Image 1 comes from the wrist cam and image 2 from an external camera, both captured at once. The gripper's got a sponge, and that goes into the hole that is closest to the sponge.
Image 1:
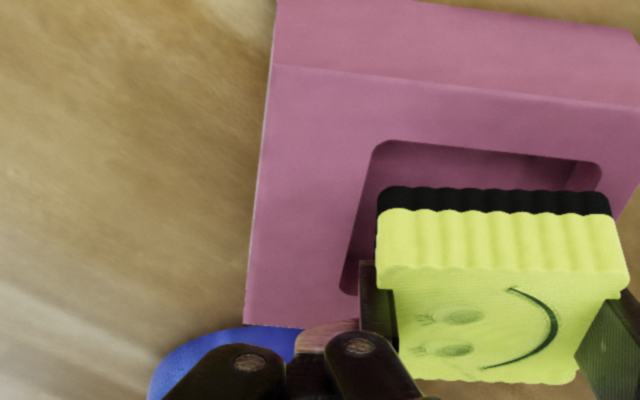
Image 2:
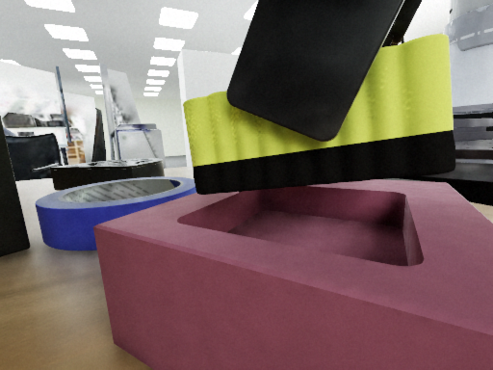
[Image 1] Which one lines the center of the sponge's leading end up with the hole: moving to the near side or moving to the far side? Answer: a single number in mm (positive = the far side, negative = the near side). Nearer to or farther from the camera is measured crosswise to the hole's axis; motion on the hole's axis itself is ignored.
3

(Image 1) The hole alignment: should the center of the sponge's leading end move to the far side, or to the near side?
far side

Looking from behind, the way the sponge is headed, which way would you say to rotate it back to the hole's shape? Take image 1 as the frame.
Clockwise.

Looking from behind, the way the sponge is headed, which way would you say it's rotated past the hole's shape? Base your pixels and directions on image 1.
Counterclockwise.

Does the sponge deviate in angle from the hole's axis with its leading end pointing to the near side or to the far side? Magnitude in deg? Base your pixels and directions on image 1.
6° to the near side

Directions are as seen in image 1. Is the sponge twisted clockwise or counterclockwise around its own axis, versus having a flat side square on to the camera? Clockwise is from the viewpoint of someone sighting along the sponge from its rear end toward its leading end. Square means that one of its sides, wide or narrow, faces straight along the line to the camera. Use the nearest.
clockwise

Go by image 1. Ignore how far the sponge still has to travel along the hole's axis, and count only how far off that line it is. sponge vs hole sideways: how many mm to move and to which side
3 mm, left

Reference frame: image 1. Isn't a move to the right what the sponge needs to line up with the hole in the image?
No

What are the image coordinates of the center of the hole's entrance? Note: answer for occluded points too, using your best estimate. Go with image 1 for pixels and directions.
(460, 234)

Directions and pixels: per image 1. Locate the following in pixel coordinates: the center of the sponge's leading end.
(476, 255)

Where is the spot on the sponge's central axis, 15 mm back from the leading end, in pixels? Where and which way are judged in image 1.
(482, 308)

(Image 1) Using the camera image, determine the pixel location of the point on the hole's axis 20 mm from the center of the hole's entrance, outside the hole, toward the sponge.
(473, 295)

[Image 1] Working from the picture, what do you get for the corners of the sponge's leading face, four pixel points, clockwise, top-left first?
(377, 183), (613, 189), (557, 312), (369, 306)

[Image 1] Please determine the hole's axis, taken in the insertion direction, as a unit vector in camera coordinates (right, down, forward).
[-0.01, -0.68, 0.73]

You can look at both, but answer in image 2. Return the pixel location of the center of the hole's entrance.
(302, 205)

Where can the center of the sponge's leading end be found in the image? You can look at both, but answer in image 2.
(313, 174)

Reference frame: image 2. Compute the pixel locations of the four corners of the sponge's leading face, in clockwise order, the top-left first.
(189, 196), (258, 174), (396, 159), (467, 172)

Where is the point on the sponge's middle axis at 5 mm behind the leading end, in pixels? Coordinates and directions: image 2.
(311, 156)

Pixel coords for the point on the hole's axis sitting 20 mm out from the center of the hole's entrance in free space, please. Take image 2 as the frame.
(303, 139)

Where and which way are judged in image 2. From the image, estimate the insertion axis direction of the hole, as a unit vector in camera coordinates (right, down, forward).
[0.04, 0.98, 0.20]

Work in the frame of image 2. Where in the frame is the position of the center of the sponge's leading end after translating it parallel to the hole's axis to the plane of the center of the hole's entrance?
(312, 207)

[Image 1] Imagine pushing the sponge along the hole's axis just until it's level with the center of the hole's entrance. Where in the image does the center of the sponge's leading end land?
(470, 225)
